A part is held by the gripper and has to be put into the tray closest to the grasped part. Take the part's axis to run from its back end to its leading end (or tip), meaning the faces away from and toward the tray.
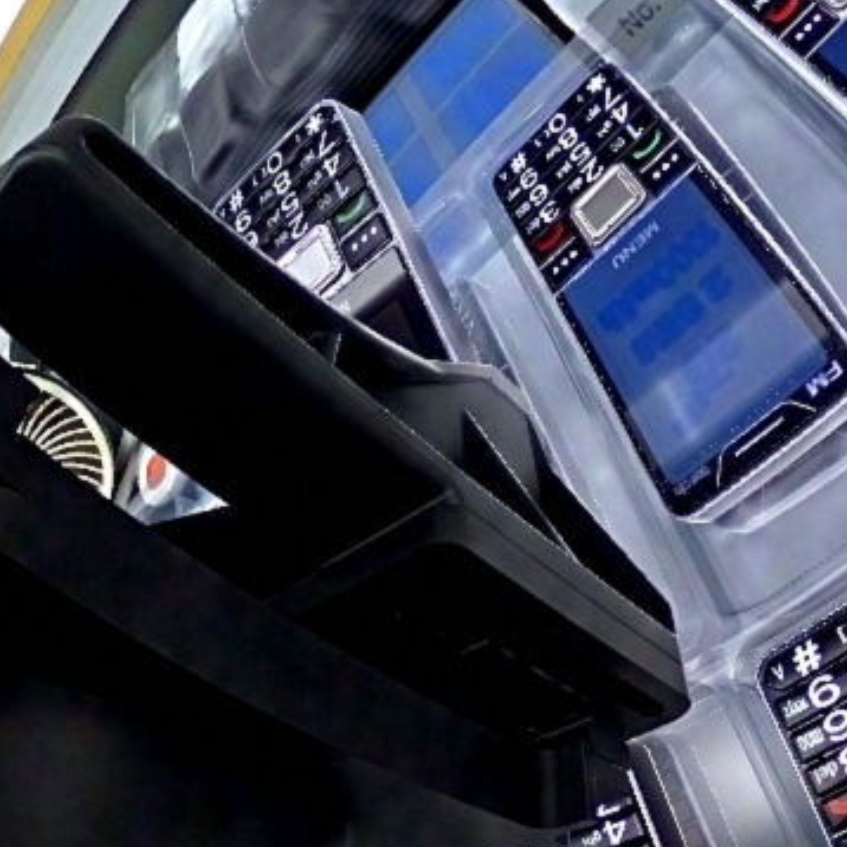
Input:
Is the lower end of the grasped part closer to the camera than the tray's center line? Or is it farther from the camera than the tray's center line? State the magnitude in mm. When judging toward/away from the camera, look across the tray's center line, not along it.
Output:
Farther, 6 mm

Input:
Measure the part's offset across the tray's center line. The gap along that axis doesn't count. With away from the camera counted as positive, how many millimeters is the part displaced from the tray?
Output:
6 mm

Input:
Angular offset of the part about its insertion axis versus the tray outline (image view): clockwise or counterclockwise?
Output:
clockwise

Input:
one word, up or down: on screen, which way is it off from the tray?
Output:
up

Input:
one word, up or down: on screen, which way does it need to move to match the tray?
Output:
down

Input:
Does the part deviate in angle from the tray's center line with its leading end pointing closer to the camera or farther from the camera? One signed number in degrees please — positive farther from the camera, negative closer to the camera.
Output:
11

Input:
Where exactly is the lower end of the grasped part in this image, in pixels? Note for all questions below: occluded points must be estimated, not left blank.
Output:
[372, 345]

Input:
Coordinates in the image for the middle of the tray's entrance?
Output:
[448, 464]

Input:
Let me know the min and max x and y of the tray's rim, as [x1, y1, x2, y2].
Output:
[301, 183, 701, 780]

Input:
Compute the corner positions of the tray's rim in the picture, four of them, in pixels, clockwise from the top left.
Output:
[466, 183], [701, 642], [420, 780], [301, 351]

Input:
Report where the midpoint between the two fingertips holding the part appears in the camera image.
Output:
[411, 444]

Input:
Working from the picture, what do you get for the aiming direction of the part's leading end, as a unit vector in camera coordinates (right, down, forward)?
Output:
[0.62, 0.24, 0.75]

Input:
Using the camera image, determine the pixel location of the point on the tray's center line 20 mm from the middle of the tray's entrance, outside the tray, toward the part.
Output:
[393, 450]

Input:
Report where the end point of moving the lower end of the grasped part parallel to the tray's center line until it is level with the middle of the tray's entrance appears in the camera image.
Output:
[459, 377]
